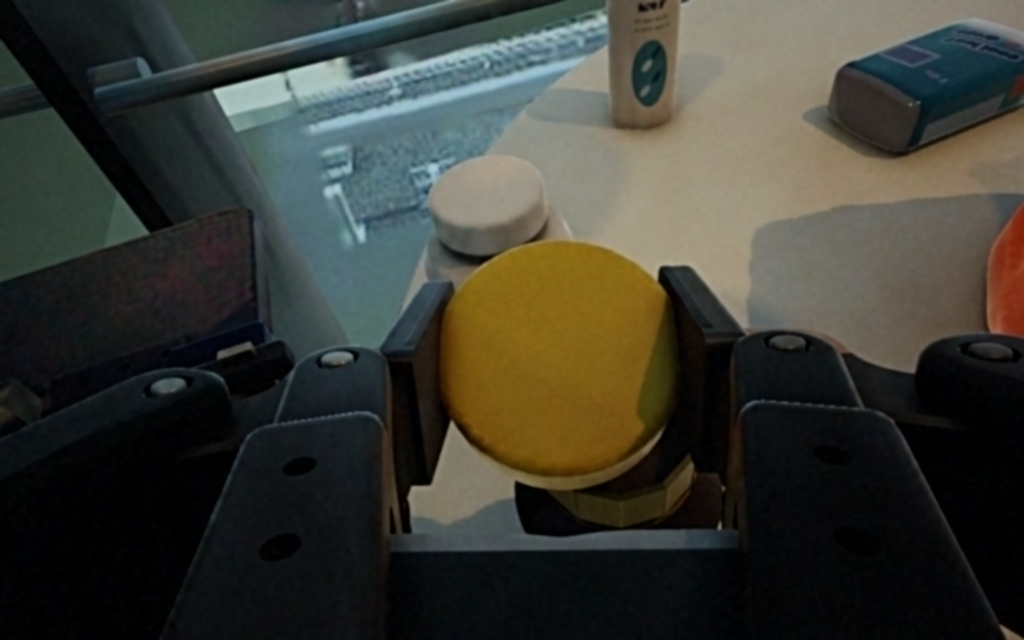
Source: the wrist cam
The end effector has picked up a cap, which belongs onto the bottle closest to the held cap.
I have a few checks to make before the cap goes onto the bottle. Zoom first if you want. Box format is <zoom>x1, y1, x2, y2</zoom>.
<zoom>370, 200, 810, 640</zoom>
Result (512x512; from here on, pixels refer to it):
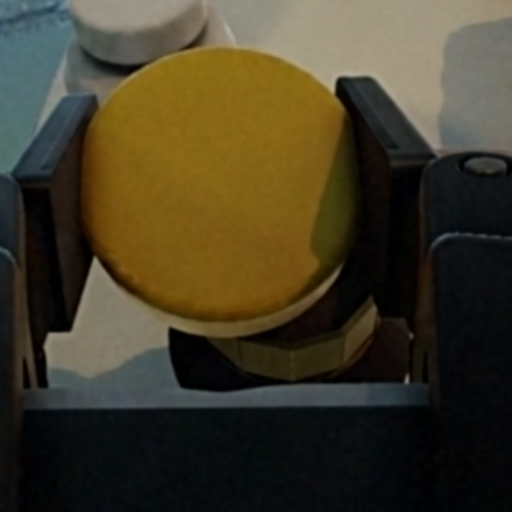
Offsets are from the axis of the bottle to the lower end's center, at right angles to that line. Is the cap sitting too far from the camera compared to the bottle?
No
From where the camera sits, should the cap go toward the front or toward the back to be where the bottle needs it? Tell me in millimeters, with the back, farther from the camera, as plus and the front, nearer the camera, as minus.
+3 mm
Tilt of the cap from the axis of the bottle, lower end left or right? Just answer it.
left
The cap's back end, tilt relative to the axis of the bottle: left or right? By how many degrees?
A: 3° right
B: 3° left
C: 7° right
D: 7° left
A
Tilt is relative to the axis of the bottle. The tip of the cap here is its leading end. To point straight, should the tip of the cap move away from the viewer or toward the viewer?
toward
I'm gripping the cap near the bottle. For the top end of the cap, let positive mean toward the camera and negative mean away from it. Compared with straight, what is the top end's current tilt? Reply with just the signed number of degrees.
17
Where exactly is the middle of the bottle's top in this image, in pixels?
(283, 257)
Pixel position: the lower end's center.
(220, 206)
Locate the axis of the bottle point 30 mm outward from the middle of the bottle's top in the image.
(279, 153)
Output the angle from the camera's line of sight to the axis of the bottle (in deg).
32
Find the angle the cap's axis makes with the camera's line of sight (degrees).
19
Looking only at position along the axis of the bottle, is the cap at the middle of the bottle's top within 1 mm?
no
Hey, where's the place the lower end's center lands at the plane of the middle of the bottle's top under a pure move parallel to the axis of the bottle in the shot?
(230, 275)
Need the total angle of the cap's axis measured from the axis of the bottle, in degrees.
18
